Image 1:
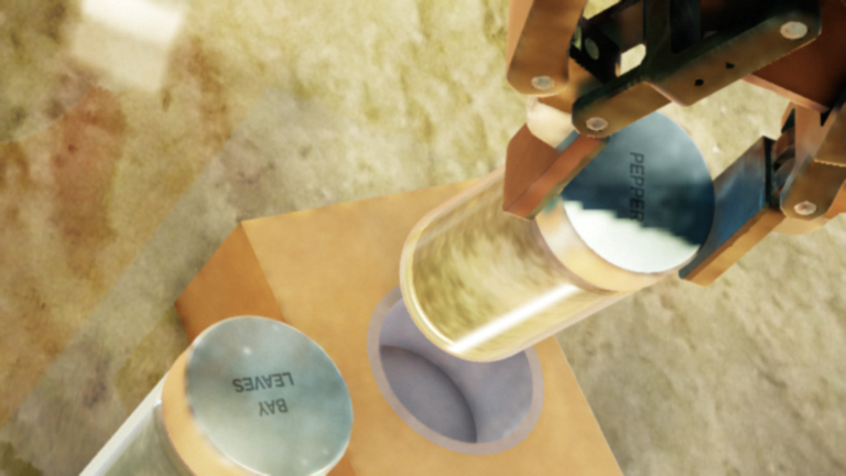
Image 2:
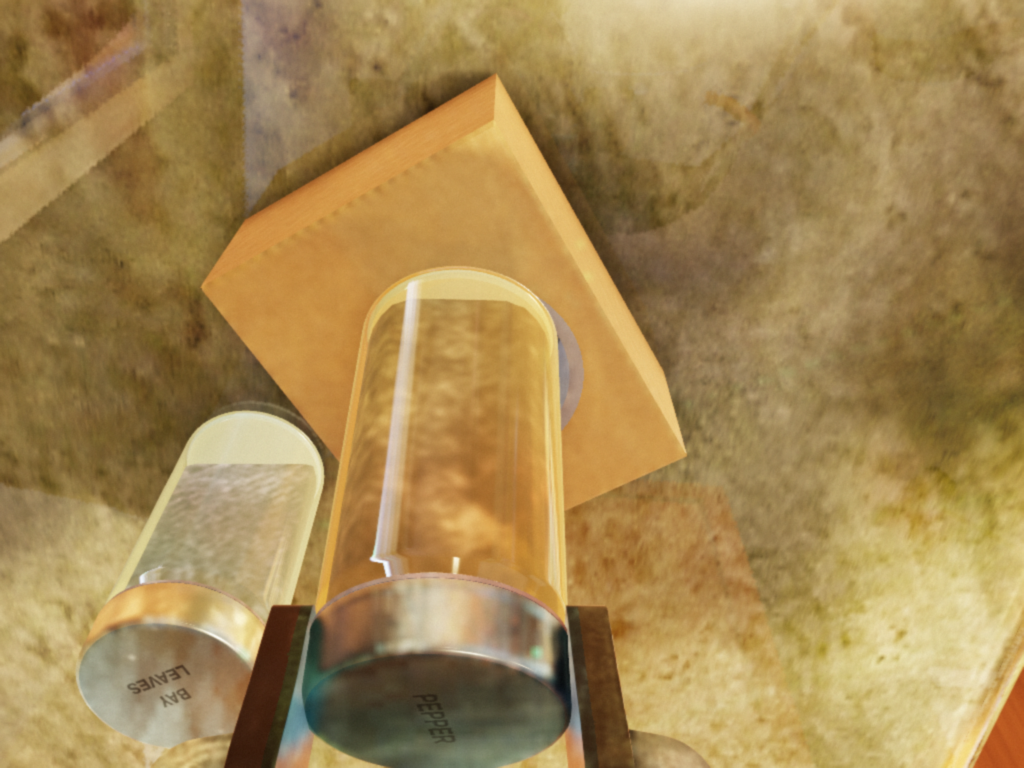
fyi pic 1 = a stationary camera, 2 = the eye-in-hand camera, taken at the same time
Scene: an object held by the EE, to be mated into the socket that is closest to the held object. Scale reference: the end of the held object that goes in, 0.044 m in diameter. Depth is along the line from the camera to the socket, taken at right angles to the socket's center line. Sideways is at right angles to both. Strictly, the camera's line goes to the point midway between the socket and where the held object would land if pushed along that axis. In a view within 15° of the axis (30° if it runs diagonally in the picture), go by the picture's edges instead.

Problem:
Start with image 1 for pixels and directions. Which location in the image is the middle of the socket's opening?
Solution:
(456, 365)

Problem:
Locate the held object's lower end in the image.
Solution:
(470, 283)

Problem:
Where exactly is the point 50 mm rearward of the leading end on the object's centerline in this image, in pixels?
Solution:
(556, 233)

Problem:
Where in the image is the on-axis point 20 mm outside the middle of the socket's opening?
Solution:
(492, 329)

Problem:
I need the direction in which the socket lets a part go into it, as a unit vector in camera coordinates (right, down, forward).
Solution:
[-0.46, 0.50, 0.74]

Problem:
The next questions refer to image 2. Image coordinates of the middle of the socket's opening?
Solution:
(476, 377)

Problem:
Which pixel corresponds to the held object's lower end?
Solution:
(460, 335)

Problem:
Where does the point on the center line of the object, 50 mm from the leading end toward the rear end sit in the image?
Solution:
(449, 512)

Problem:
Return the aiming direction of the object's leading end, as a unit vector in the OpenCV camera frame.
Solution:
[0.01, -0.71, 0.70]

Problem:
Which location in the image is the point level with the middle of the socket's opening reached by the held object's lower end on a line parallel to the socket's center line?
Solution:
(463, 312)

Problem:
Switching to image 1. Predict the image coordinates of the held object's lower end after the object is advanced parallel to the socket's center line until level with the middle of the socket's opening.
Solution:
(449, 305)

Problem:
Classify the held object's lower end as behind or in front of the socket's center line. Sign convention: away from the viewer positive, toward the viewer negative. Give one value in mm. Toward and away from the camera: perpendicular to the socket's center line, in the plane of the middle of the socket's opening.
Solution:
+13.3

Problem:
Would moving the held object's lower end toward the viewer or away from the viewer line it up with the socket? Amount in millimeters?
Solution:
toward, 13.3 mm

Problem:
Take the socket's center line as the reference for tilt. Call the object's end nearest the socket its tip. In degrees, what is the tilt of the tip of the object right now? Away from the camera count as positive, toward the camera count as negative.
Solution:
+13°

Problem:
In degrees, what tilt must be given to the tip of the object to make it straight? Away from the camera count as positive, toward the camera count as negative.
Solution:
-13°

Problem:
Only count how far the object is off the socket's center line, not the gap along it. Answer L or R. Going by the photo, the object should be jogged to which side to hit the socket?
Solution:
R

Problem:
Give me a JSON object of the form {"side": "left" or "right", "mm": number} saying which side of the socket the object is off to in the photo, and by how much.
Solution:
{"side": "left", "mm": 12.5}

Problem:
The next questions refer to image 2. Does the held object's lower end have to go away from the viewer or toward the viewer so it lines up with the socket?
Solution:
away

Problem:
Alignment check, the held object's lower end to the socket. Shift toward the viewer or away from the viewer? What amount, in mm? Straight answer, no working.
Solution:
away, 17.7 mm
